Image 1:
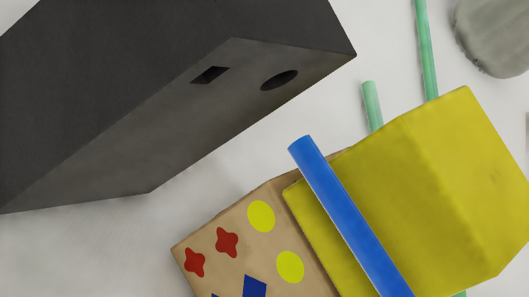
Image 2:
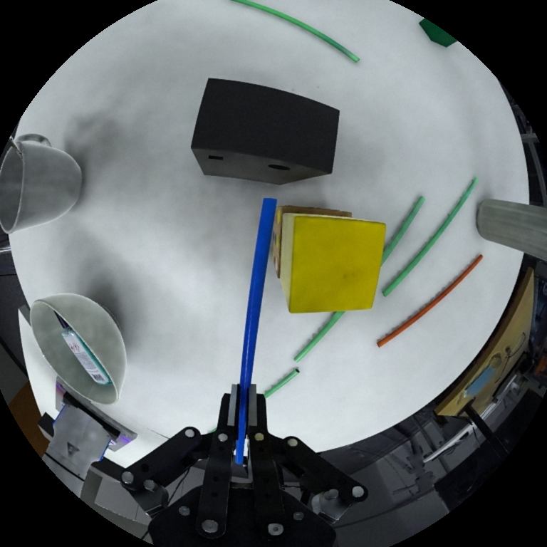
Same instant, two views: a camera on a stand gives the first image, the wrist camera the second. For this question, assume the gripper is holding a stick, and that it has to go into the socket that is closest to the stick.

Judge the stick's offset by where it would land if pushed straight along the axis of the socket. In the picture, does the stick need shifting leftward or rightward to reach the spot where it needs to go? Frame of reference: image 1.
It needs shifting rightward.
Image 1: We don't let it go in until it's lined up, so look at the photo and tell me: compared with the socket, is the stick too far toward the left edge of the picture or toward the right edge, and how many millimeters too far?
Toward the left edge, 3.1 mm
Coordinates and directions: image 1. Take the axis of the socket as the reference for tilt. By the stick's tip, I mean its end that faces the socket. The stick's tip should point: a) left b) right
b
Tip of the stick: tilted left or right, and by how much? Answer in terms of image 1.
Left by 6°
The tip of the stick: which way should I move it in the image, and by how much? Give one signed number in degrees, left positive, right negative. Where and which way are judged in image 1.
-6°
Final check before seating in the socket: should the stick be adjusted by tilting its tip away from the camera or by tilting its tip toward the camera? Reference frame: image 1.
It should be adjusted by tilting its tip 5° toward the camera.
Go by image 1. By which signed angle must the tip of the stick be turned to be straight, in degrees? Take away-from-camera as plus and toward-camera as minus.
-5°
